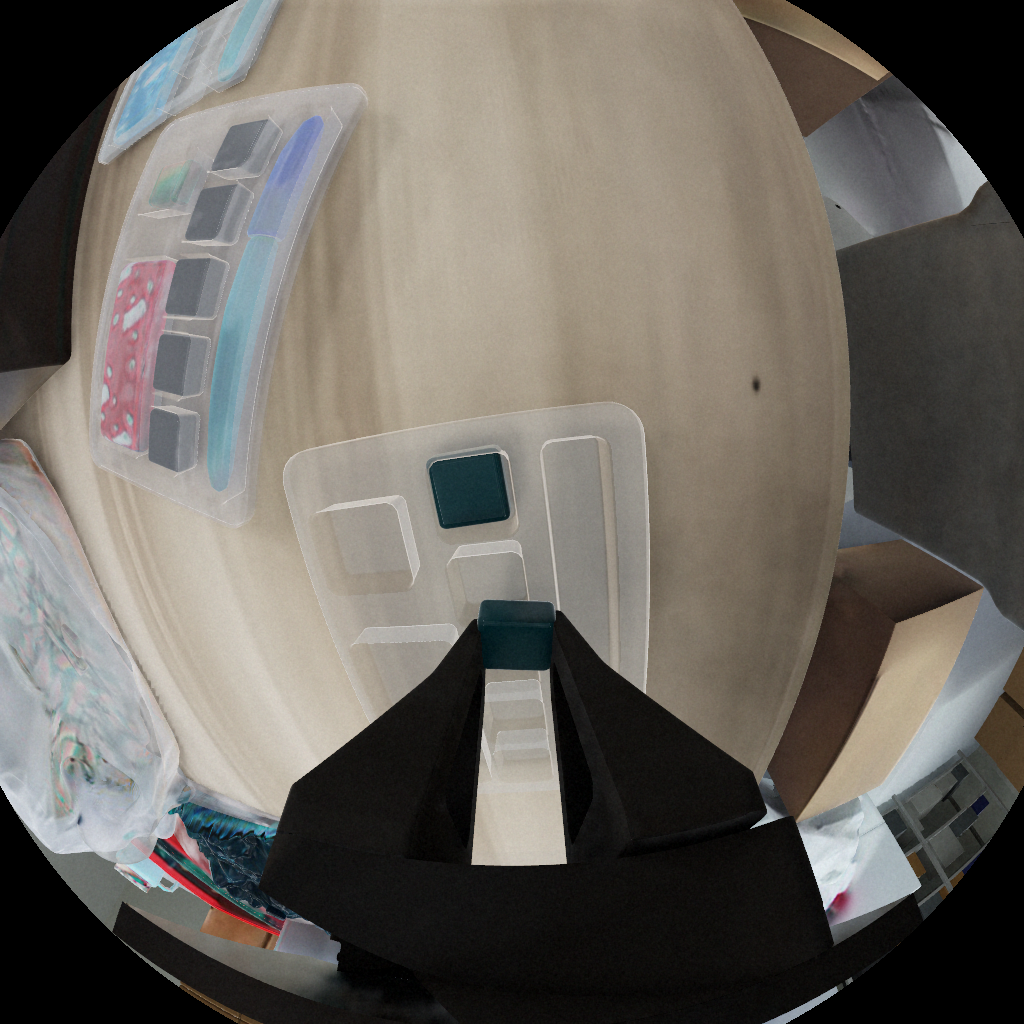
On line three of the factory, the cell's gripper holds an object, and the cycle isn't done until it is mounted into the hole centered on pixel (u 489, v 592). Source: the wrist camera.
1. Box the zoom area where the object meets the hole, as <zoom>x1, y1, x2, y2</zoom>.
<zoom>400, 420, 660, 680</zoom>
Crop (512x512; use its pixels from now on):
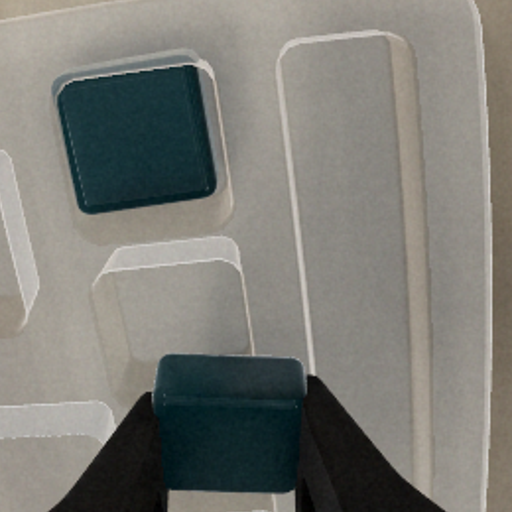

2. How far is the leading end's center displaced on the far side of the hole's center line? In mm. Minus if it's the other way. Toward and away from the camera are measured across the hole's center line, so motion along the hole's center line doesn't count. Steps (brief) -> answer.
Leading end at (230, 402), hole at (175, 338)
Gap along the axis ≈ 3.5 mm
Pushed straight in, it lands at (230, 389)
Its miss has a component of 44.4 px away from the camera
Scale that way ≈ 5.78 px/mm
Offset = 44.4 / 5.78 = 7.7 mm
Answer: +7.7

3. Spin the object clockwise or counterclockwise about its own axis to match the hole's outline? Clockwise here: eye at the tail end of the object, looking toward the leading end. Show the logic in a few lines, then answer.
Across its leading end, its midline runs from (161, 399) to (299, 403)
Matched to the hole, that would run from (162, 406) to (299, 395)
So it's rolled about 9° clockwise
Answer: Counterclockwise

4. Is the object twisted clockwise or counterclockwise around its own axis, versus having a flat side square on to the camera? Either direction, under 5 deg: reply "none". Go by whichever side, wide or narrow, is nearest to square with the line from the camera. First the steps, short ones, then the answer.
Across its leading end, its midline runs from (161, 399) to (299, 403)
Square to the camera, that would run from (161, 398) to (299, 404)
So it's rolled about 0°
Answer: none

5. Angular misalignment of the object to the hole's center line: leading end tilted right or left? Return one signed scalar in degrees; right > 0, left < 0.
-1

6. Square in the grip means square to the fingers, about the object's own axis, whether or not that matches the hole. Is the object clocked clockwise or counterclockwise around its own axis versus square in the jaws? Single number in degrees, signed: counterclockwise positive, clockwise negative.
-1

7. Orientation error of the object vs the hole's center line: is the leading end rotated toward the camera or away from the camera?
Toward

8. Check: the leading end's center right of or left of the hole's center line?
Right

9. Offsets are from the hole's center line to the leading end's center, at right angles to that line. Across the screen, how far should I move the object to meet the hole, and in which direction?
8.9 mm to the left

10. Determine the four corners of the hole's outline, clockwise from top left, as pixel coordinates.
(85, 274), (241, 257), (260, 397), (116, 410)

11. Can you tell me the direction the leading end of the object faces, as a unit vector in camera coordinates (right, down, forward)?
[0.04, -0.46, 0.89]
